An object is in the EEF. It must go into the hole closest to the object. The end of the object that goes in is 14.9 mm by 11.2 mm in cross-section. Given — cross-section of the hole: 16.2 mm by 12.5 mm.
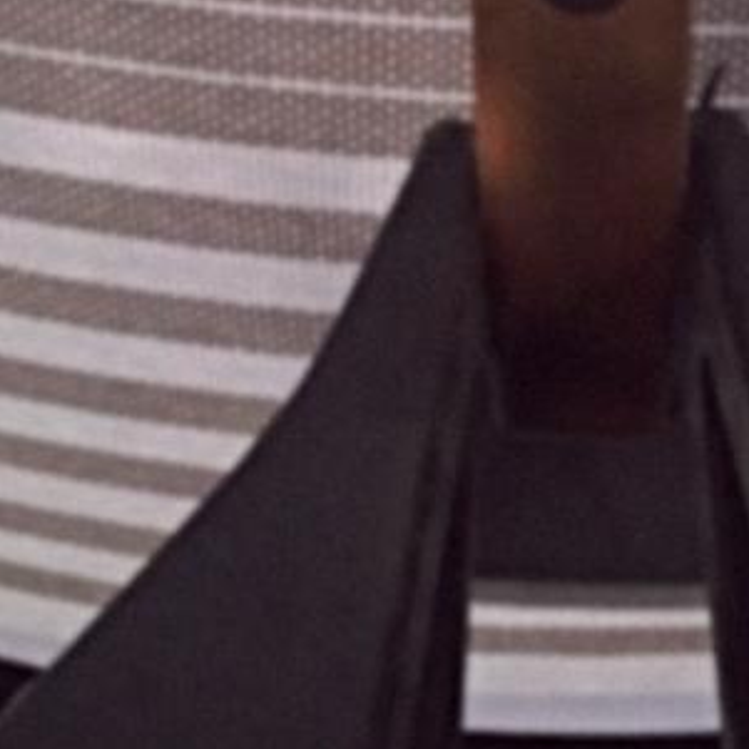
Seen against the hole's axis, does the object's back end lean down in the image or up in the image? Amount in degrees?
15.5° up
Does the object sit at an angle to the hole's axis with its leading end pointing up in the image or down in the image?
Down
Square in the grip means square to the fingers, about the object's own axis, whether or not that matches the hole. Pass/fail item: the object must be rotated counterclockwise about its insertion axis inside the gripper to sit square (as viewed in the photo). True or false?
True
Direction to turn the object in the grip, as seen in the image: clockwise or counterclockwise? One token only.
counterclockwise
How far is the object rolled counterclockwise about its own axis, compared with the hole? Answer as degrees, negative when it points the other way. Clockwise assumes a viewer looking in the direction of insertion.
-0.4
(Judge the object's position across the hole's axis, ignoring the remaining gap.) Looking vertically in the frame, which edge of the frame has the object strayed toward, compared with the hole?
The bottom edge
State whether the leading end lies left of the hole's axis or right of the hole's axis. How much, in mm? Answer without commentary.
2.4 mm left
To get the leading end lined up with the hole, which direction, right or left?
Right
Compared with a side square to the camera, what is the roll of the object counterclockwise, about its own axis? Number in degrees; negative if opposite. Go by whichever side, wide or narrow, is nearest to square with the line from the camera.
-0.3
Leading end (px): (581, 396)
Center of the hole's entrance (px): (605, 365)
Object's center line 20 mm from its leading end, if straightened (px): (583, 341)
